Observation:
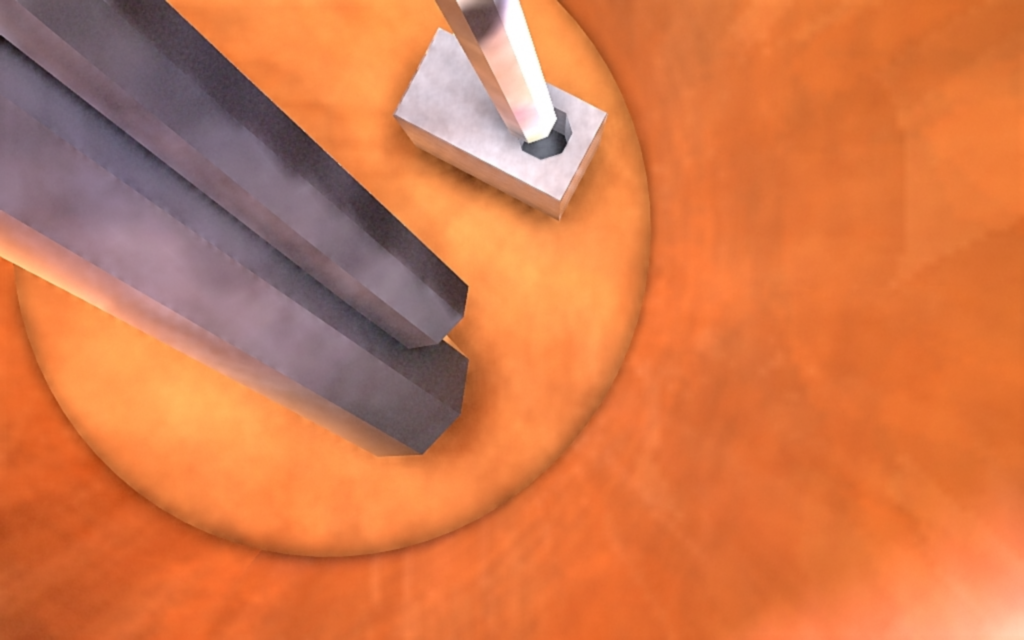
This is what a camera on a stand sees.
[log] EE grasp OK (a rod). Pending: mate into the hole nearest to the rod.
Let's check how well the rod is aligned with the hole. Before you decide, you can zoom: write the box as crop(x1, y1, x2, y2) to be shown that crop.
crop(480, 30, 620, 170)
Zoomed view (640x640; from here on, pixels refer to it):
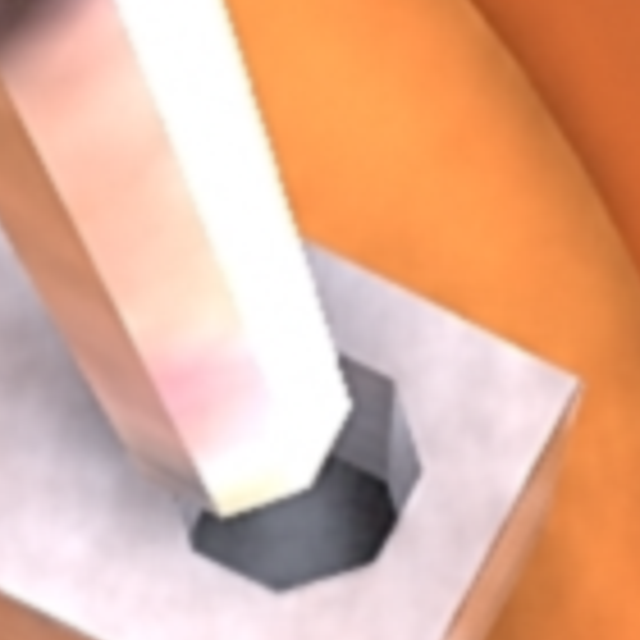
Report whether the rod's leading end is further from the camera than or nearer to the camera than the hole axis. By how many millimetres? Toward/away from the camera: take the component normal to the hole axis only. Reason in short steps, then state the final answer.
Lower end at (235, 402), hole at (293, 465)
Gap along the axis ≈ 1.6 mm
Pushed straight in, it lands at (236, 412)
Its miss has a component of 57.0 px further from the camera
Scale that way ≈ 22.29 px/mm
Offset = 57.0 / 22.29 = 2.6 mm
Answer: 2.6 mm further
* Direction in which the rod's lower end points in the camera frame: [0.19, 0.01, 0.98]
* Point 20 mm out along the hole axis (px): (288, 316)
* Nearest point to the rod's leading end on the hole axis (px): (293, 455)
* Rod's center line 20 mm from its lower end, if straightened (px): (220, 240)
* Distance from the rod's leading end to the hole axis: 3.5 mm
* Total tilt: 8°
